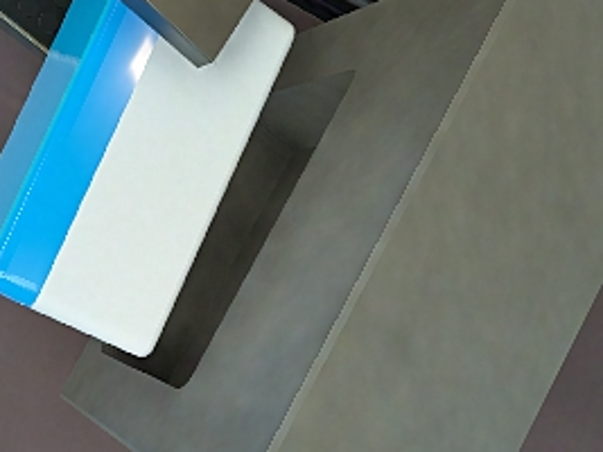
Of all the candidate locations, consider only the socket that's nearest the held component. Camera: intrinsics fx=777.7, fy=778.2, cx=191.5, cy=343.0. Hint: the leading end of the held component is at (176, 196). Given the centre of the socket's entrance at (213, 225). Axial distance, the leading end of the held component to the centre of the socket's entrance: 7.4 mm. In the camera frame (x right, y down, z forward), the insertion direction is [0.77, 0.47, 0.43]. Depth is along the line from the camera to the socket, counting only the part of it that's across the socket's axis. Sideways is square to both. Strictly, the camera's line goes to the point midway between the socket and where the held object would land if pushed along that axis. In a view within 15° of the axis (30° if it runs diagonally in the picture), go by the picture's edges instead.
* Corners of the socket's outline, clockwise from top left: (236, 103), (360, 66), (183, 391), (97, 351)
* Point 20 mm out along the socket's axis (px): (112, 154)
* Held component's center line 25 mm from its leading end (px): (34, 115)
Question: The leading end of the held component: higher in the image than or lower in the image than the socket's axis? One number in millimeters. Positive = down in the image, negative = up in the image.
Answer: -0.4
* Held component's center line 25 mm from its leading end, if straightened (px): (42, 102)
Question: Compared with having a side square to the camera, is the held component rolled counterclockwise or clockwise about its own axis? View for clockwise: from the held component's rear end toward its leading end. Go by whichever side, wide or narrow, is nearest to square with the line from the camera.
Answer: Counterclockwise
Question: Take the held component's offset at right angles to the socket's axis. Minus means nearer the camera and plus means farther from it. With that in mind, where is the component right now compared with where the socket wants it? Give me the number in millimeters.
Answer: +1.7 mm
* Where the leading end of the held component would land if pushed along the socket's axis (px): (212, 221)
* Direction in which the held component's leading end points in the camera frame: [0.82, 0.39, 0.42]
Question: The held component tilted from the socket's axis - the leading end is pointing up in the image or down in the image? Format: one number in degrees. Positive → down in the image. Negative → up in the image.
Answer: -5
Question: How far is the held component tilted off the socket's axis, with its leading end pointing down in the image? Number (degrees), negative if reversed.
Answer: -5
